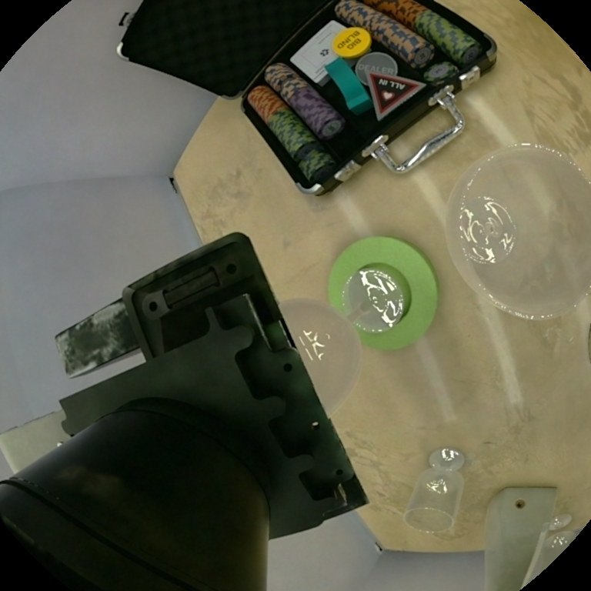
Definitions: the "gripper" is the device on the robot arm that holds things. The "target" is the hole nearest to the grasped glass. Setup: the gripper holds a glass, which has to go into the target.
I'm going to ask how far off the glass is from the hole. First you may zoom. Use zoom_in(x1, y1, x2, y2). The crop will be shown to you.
zoom_in(240, 190, 420, 370)
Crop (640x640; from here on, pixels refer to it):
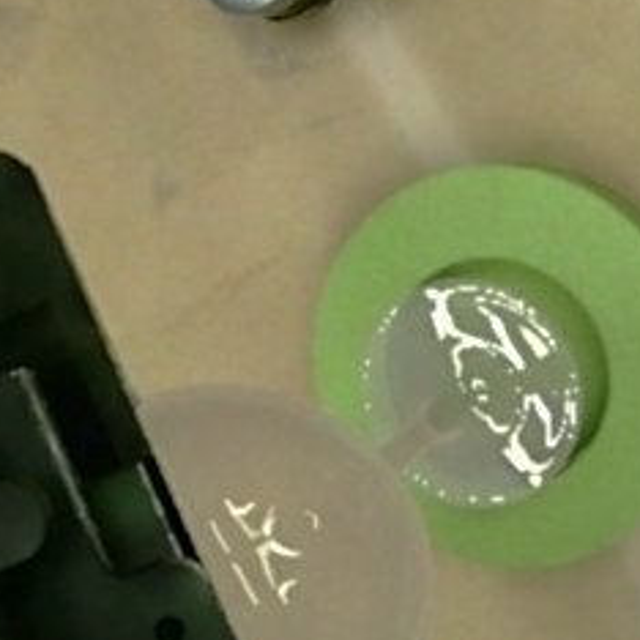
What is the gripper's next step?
Move the glass 5 mm to the right and 5 mm toward the top of the picture. Then push it straight in.
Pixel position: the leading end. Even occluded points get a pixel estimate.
[468, 394]
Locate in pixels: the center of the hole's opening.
[493, 377]
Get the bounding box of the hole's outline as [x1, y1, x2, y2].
[385, 257, 609, 490]
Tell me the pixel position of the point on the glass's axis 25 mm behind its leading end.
[441, 418]
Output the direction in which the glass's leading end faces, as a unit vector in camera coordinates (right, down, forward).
[0.57, -0.25, 0.78]
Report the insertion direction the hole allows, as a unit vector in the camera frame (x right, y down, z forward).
[0.59, -0.24, 0.77]
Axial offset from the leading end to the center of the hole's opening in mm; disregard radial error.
7 mm
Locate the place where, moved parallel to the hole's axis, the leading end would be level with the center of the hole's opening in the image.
[476, 388]
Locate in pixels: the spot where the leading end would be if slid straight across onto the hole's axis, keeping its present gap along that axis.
[486, 382]
